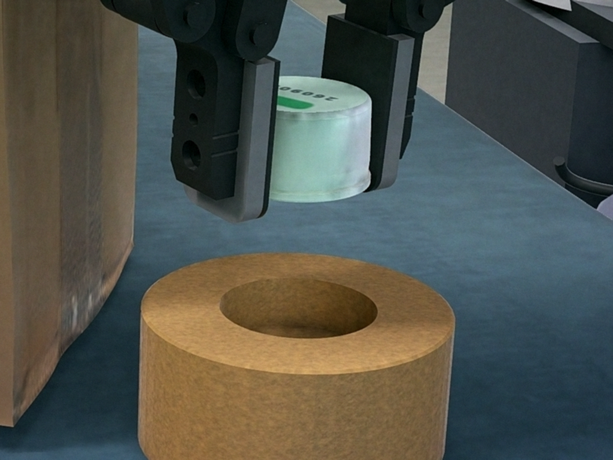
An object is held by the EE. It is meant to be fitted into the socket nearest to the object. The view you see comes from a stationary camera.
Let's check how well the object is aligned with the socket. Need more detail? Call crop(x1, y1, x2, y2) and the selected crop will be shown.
crop(90, 30, 430, 370)
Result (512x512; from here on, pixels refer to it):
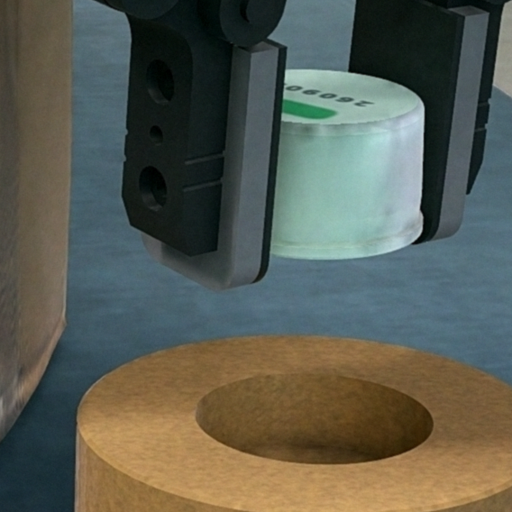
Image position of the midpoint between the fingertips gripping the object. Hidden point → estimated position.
(305, 206)
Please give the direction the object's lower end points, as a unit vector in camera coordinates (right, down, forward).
[-0.05, 0.94, 0.33]
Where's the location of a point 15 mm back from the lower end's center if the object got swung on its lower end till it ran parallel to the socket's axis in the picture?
(315, 129)
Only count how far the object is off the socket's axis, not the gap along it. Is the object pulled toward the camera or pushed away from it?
pushed
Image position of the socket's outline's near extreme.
(312, 464)
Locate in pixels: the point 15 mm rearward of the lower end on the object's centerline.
(314, 129)
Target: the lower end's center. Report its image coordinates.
(310, 225)
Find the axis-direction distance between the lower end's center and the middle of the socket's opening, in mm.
30
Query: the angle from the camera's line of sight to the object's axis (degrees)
72
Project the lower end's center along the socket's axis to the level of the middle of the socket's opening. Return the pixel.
(300, 411)
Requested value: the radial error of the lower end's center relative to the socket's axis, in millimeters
3
